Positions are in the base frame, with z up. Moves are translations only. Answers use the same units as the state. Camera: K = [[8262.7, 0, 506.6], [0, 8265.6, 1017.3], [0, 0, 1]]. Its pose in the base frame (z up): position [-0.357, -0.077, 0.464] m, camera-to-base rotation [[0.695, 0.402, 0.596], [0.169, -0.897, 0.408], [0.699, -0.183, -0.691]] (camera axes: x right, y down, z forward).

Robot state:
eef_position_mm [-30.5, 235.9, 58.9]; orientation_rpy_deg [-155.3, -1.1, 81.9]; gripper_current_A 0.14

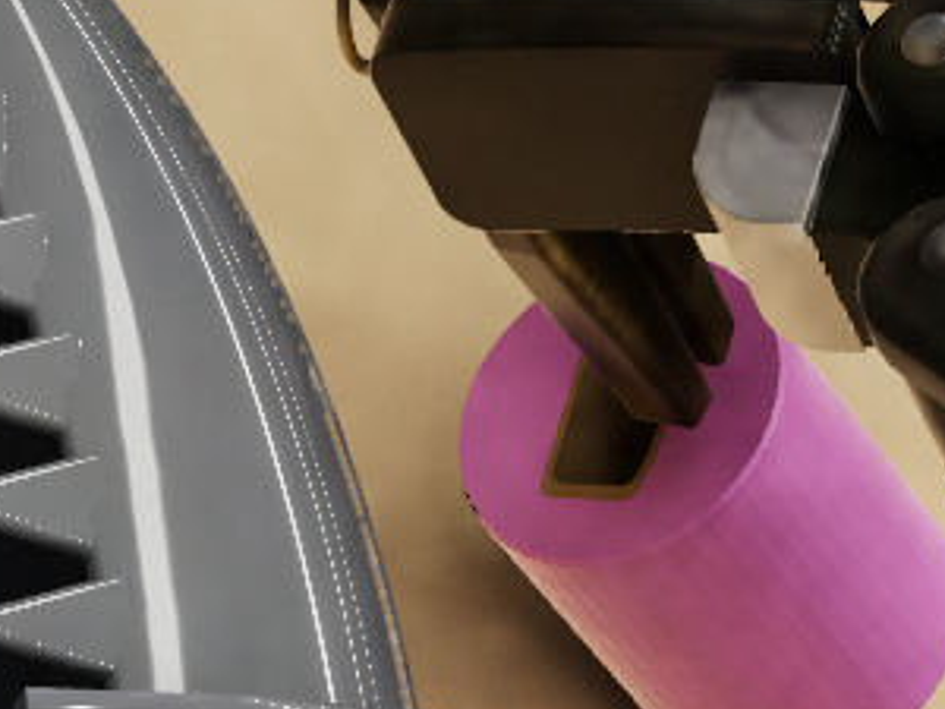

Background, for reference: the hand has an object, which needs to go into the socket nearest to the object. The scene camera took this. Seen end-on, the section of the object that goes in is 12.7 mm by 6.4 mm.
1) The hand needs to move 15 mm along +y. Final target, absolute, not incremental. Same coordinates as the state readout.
[-30.5, 250.9, 58.9]
